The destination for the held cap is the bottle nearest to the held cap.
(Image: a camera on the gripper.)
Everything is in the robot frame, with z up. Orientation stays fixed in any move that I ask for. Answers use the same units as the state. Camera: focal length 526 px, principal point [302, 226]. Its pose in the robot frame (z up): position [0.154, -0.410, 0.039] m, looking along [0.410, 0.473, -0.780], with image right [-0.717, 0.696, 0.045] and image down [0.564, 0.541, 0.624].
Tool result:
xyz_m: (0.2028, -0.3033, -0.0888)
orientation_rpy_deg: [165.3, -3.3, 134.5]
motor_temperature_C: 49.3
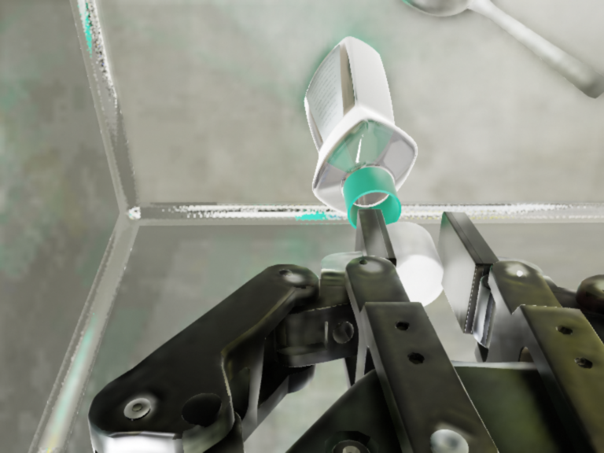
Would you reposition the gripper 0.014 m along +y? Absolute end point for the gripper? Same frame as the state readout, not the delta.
(0.2028, -0.2893, -0.0888)

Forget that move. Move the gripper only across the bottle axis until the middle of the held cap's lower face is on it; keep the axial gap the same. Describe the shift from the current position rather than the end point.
(0.0035, -0.0038, 0.0000)

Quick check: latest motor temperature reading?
49.3 C
